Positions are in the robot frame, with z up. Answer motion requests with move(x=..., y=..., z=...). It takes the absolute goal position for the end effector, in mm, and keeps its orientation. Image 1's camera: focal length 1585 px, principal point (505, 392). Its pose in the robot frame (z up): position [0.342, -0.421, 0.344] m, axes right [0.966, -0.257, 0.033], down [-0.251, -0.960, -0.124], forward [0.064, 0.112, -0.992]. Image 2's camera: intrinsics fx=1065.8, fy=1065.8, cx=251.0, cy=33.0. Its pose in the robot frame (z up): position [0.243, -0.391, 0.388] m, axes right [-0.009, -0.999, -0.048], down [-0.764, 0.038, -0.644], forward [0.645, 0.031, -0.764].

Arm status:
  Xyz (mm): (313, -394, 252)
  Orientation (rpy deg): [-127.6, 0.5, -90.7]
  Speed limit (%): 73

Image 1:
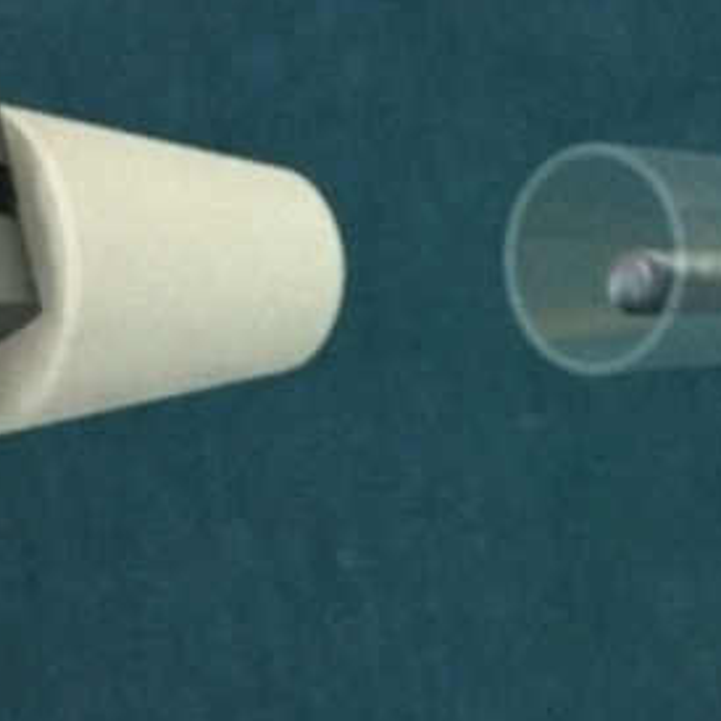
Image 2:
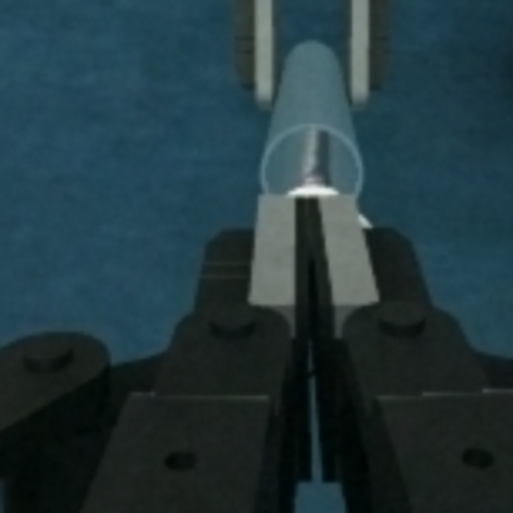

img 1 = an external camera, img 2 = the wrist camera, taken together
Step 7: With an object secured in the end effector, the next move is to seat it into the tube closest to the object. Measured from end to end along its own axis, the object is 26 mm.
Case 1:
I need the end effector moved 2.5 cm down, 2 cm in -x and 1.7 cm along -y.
move(x=293, y=-411, z=227)
